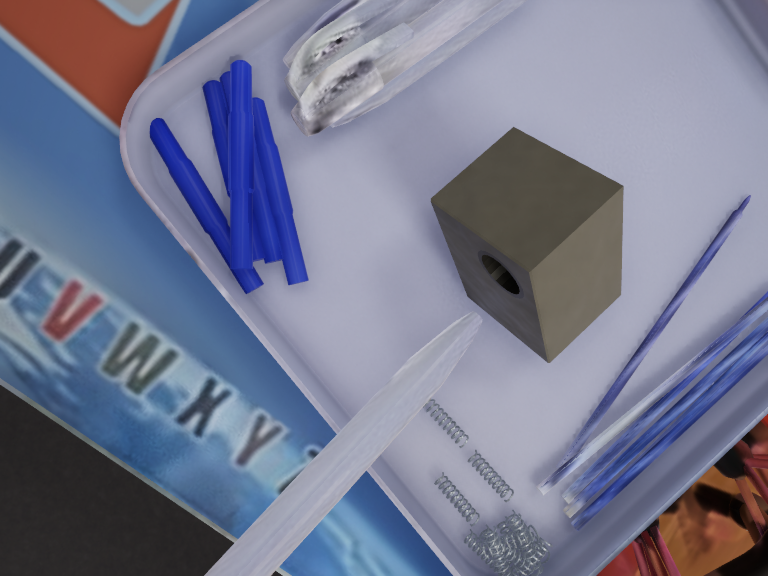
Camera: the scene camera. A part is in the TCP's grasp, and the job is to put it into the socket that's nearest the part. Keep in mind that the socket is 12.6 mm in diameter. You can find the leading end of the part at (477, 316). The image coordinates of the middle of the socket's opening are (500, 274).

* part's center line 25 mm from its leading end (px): (404, 394)
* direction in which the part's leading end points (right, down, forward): [0.69, -0.69, 0.23]
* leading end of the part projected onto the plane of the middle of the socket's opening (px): (513, 282)
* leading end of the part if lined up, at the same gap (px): (464, 307)
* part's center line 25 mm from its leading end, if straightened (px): (397, 389)

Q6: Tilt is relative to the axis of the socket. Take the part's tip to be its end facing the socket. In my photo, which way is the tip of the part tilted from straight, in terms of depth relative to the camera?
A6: Away from the camera

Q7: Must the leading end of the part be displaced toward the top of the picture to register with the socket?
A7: yes

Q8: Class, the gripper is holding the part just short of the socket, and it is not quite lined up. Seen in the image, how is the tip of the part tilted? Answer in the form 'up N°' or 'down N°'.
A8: up 4°

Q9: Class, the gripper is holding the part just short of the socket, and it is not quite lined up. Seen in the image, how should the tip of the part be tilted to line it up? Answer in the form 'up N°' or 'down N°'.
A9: down 4°

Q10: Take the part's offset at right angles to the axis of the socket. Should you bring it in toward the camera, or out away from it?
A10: Out away from it

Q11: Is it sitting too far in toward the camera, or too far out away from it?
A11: Too far in toward the camera
